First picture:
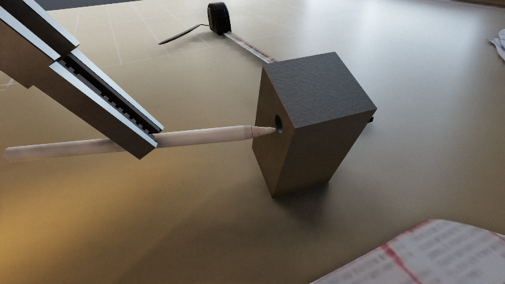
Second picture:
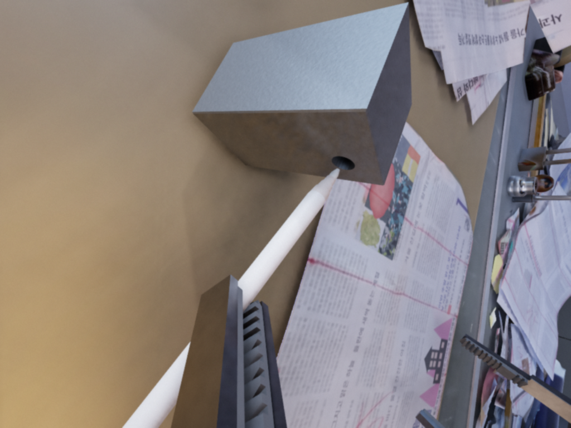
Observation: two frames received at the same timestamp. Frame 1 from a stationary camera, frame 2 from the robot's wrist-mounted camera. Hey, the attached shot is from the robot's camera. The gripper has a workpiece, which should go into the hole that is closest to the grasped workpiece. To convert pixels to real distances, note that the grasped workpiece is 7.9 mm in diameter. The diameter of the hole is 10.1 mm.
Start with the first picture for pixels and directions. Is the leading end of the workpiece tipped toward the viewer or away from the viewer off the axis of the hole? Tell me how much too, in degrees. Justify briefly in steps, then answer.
If it were straight, the workpiece would be seen about 71° from end-on
It's seen about 85° from end-on
Its tail end leans 85 - 71 = 14° away from the viewer, so its leading end points toward the viewer
So: 14 deg toward
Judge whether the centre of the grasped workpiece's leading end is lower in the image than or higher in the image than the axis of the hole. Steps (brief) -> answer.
Leading end at (276, 129), hole at (278, 123)
Gap along the axis ≈ 1.9 mm
Pushed straight in, it lands at (279, 128)
Its miss has a component of 5.4 px toward the bottom of the picture
Scale that way ≈ 1.86 px/mm
Offset = 5.4 / 1.86 = 2.9 mm
So: Lower
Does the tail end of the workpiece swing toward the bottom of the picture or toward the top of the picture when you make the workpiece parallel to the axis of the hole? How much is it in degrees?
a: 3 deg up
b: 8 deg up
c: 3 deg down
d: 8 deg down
d
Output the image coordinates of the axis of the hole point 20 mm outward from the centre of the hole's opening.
(243, 131)
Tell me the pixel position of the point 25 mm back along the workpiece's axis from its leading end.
(229, 134)
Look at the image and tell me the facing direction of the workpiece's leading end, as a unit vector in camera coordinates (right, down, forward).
[1.00, -0.09, 0.00]
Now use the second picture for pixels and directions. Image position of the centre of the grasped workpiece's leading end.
(338, 169)
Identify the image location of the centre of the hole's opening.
(343, 163)
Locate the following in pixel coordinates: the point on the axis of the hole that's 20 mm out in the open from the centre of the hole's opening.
(326, 204)
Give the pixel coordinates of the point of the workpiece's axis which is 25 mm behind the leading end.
(306, 211)
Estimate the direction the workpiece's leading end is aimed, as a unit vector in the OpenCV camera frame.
[0.58, -0.73, 0.36]
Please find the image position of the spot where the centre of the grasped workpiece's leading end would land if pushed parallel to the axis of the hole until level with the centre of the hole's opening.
(339, 165)
